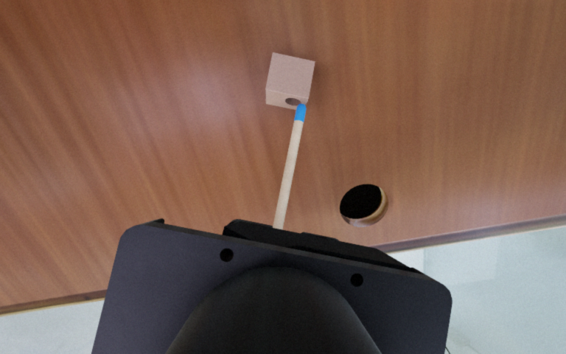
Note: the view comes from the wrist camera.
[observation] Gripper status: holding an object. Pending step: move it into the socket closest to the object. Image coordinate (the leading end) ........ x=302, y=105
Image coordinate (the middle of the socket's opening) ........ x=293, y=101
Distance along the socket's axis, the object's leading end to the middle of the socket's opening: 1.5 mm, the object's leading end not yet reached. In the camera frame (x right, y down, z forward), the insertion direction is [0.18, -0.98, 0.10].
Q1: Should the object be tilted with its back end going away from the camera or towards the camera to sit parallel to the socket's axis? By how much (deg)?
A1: away, 1 degree

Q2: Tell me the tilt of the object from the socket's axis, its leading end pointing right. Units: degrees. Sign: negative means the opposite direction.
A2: 1

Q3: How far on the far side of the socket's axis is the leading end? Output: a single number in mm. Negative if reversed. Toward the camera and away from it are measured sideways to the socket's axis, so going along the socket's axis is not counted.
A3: 0.3

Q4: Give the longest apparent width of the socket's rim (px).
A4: 16 px

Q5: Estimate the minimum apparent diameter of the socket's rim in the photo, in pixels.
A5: 7 px

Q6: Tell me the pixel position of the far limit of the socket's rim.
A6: x=292, y=105

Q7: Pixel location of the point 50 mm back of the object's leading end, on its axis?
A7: x=290, y=164

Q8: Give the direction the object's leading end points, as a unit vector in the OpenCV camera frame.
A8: [0.20, -0.97, 0.12]

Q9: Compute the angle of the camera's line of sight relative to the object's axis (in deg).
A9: 64 degrees

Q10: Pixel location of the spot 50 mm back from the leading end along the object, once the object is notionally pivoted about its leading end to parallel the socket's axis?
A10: x=291, y=164

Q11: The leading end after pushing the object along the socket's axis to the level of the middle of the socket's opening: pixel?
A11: x=302, y=103

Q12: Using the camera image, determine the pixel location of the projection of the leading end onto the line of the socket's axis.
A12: x=292, y=103
